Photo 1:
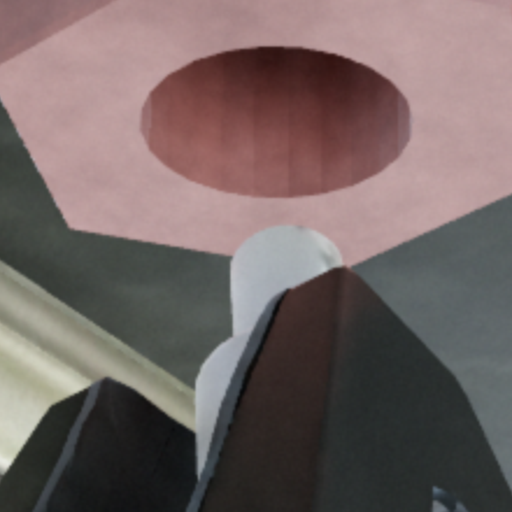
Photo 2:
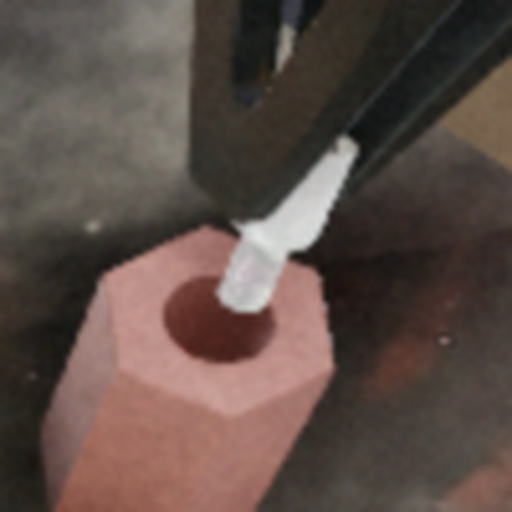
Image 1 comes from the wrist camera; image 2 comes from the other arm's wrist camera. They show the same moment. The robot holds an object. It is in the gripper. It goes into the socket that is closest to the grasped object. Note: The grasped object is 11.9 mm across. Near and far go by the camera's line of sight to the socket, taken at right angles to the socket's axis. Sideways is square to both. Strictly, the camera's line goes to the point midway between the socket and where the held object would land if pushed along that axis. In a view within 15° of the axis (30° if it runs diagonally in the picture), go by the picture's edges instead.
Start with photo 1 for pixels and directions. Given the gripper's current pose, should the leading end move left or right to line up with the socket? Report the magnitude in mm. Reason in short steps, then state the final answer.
Leading end at (286, 263), socket at (276, 125)
Gap along the axis ≈ 8.0 mm
Pushed straight in, it lands at (287, 156)
Its miss has a component of 10.9 px right
Scale that way ≈ 15.77 px/mm
Offset = 10.9 / 15.77 = 0.7 mm
Answer: 0.7 mm left
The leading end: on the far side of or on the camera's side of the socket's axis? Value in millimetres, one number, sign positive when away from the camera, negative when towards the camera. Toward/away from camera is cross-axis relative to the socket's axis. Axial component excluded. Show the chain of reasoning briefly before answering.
Photo 1: leading end at (286, 263), socket at (276, 125)
Photo 2: leading end at (239, 300), socket at (218, 319)
Let g be the gap along the axis, d the offset away from photo 1's camera, and s the offset to the right in photo 1
s ≈ 0.7 mm
In photo 1 it looks 8.6 mm out along the axis: 0.83 g + 0.55 d = 8.6
In photo 2 it looks 3.3 mm out along the axis: 0.72 g - 0.68 d + 0.17 s = 3.3
Solving: g = 7.9 mm, d = 3.7 mm
Answer: 3.7
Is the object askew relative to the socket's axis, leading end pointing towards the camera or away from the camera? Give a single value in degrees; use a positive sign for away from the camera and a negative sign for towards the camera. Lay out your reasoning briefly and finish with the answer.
If it were straight, the object would be seen about 59° from end-on
It's seen about 42° from end-on
Its back end leans 59 - 42 = 17° towards the camera, so its leading end points away from the camera
Answer: 17
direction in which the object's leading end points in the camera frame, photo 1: [-0.03, -0.66, 0.75]
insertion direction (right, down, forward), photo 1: [0.02, -0.85, 0.52]
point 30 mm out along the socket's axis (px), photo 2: (294, 164)
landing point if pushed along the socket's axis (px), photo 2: (220, 338)
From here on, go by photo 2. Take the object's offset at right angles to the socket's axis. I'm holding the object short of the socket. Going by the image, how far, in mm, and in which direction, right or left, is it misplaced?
1.5 mm, right
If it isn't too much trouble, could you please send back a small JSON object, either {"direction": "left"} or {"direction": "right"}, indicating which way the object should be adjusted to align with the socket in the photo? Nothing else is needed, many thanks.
{"direction": "left"}
